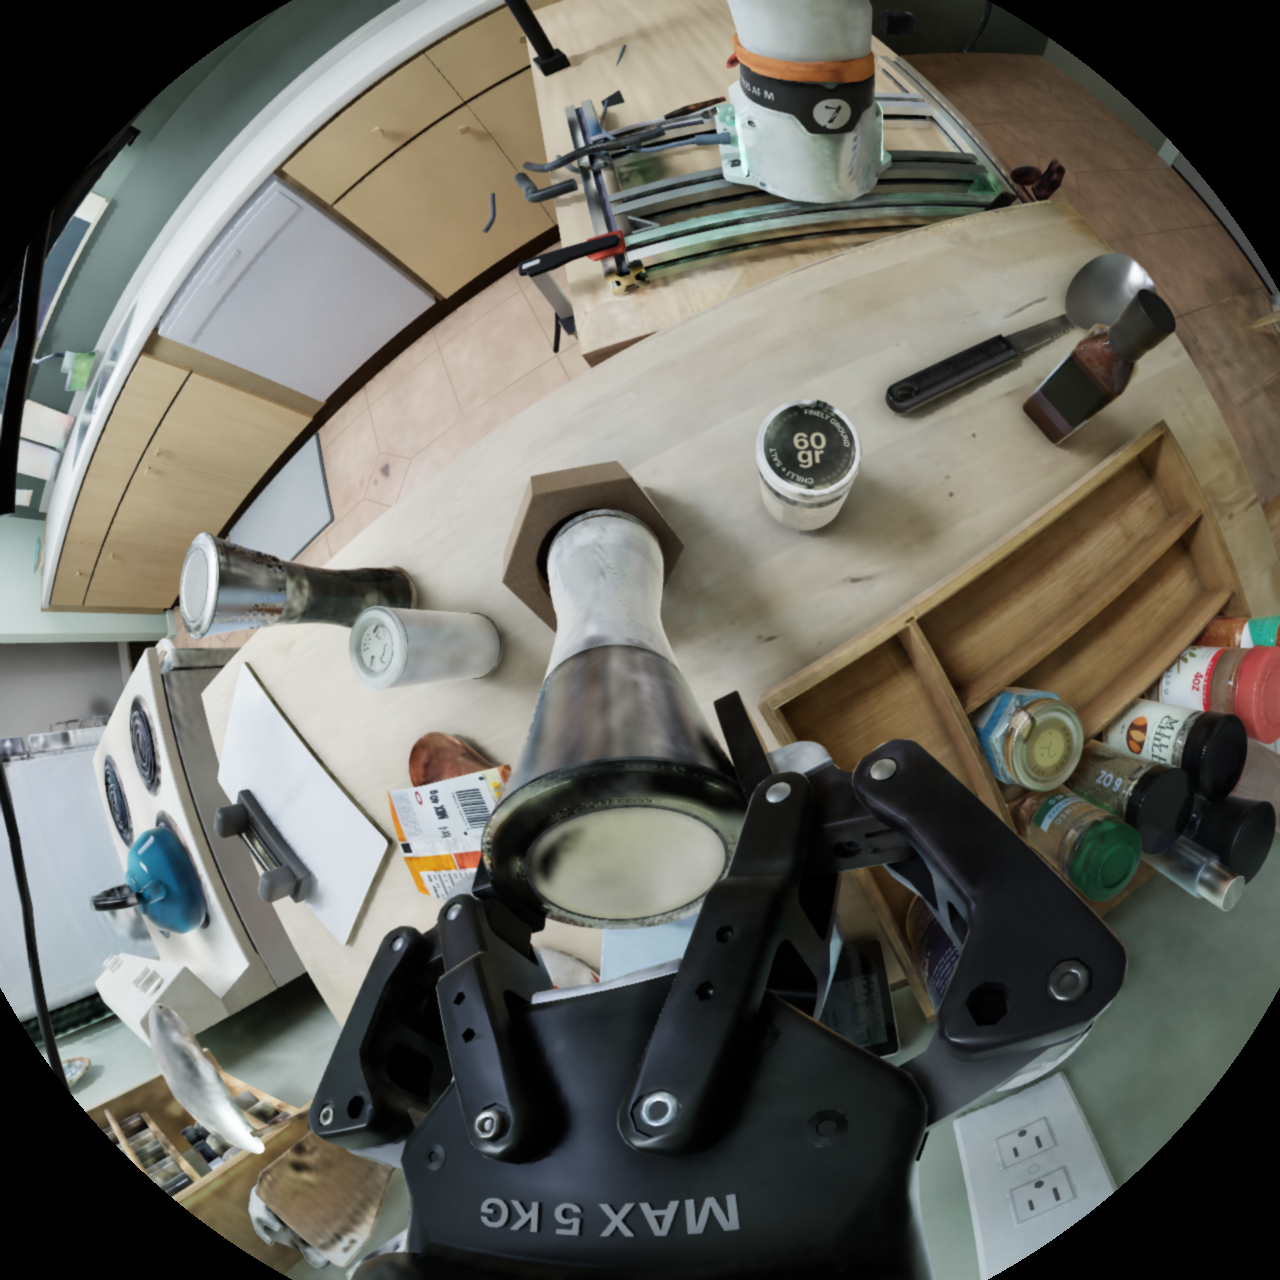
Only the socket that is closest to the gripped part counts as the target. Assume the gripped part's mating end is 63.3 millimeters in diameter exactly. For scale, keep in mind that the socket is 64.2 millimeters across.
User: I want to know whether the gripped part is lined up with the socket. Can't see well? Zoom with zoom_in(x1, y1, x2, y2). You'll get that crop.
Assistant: zoom_in(420, 400, 930, 910)
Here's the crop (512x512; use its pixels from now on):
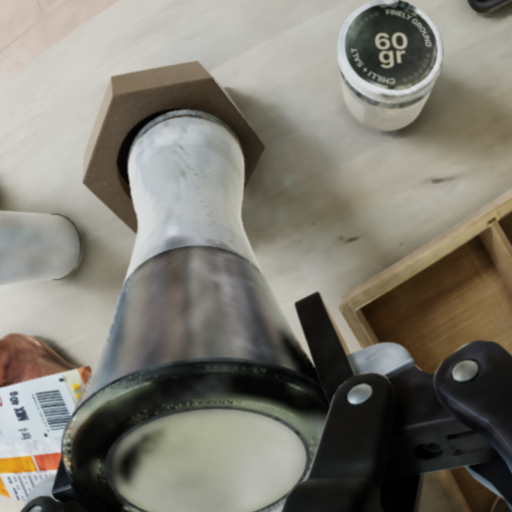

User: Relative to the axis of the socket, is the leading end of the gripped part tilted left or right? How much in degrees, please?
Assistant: right, 6.3°

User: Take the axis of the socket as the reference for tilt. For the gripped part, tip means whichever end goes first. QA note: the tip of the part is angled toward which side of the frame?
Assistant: Right

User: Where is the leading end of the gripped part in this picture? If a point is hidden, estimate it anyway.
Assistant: (186, 166)

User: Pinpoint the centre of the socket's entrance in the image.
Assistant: (175, 164)

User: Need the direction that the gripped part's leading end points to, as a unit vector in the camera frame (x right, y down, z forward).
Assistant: [-0.08, -0.48, 0.87]

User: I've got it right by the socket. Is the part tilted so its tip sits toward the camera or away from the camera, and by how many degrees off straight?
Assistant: Tip away from the camera, 6.1°

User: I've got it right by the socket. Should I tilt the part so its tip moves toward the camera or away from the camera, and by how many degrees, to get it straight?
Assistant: Tip toward the camera, 6.1°

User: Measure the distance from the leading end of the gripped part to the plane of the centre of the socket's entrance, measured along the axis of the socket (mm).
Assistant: 5.8 mm

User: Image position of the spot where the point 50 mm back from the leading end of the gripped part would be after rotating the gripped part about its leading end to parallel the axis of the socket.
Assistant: (203, 210)

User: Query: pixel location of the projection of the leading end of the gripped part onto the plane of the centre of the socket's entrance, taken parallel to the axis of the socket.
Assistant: (184, 162)

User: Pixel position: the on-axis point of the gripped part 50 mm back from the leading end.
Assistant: (188, 204)

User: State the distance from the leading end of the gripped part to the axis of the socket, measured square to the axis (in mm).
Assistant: 5.3 mm
